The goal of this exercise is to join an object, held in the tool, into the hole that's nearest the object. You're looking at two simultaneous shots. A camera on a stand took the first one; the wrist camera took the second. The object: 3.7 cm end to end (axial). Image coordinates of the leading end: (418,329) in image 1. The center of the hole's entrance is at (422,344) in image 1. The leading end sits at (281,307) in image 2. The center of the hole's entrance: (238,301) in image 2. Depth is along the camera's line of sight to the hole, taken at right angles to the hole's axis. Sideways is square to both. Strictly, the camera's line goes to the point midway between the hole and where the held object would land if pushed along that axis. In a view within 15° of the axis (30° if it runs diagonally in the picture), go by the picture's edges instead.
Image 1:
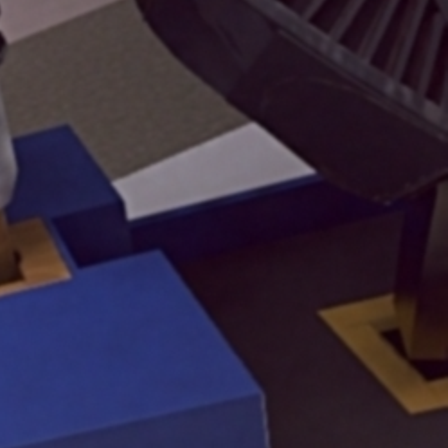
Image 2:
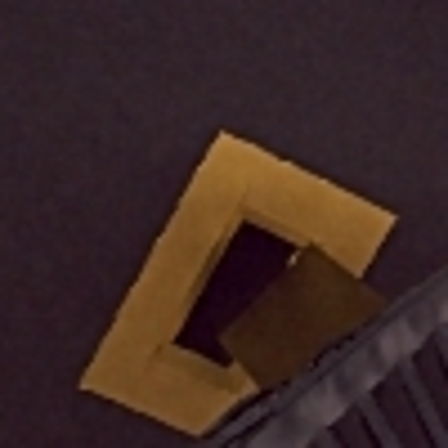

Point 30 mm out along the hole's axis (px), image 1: (419,166)
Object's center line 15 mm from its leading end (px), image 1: (426,251)
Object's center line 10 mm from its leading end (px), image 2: (315,339)
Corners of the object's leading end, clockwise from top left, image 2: (311,241), (346,276), (251,373), (216,339)
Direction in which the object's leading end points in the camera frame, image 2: [-0.25, -0.13, 0.96]
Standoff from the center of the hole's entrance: 5 mm
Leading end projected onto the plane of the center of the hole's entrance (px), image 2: (271,285)
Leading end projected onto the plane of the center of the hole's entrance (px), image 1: (418,356)
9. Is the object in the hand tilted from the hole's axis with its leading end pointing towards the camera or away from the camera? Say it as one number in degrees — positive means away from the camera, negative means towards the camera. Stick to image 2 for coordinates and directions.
5
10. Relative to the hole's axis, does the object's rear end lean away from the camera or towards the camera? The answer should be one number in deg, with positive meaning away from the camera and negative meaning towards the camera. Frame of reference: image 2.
-5
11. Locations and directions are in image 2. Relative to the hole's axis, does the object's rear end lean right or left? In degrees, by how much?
Right, 7 degrees
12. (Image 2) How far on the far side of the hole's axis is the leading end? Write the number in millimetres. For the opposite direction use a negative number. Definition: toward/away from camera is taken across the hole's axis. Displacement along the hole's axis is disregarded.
0
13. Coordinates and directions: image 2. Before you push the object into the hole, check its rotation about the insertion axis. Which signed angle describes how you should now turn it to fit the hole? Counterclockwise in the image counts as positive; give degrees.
+19°
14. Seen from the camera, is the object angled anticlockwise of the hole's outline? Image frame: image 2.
No
